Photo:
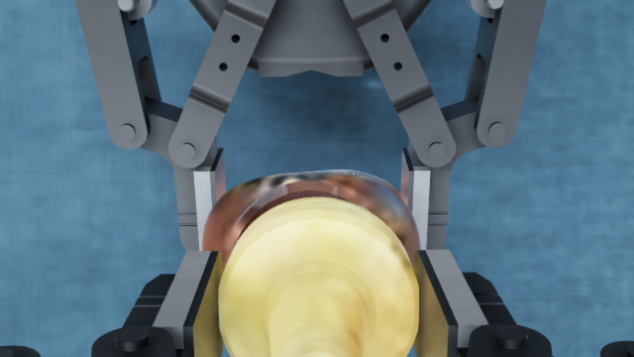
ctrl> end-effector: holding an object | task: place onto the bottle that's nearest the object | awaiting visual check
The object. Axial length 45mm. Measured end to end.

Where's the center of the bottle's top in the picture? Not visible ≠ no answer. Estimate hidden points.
(310, 270)
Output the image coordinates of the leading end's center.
(318, 289)
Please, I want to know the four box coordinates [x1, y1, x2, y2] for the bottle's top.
[231, 191, 389, 349]
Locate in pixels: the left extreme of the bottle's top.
(230, 270)
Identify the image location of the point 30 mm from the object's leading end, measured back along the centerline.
(318, 339)
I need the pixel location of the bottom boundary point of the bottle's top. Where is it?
(310, 350)
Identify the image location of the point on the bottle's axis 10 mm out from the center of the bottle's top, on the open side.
(309, 276)
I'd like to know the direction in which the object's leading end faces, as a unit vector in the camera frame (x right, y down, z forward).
[0.00, -0.15, 0.99]
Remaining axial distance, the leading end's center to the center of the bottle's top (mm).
Can't tell exactly from nearly end-on: about 4 to 22 mm. A side view would help.
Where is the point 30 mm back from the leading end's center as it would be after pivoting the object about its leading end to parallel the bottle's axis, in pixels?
(318, 313)
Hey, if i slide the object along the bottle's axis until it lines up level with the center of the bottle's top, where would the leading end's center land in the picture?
(318, 284)
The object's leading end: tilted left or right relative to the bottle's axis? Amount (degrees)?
0°
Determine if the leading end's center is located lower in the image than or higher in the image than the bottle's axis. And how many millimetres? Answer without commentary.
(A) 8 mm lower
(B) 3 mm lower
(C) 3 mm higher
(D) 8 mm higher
B
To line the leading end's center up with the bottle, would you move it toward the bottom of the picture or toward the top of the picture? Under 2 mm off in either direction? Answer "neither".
up
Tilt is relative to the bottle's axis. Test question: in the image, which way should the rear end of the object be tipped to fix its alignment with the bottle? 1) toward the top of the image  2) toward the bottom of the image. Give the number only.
1
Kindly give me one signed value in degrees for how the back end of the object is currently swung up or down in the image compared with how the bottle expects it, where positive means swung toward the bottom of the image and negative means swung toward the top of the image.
+9°
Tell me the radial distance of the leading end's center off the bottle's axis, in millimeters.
4 mm
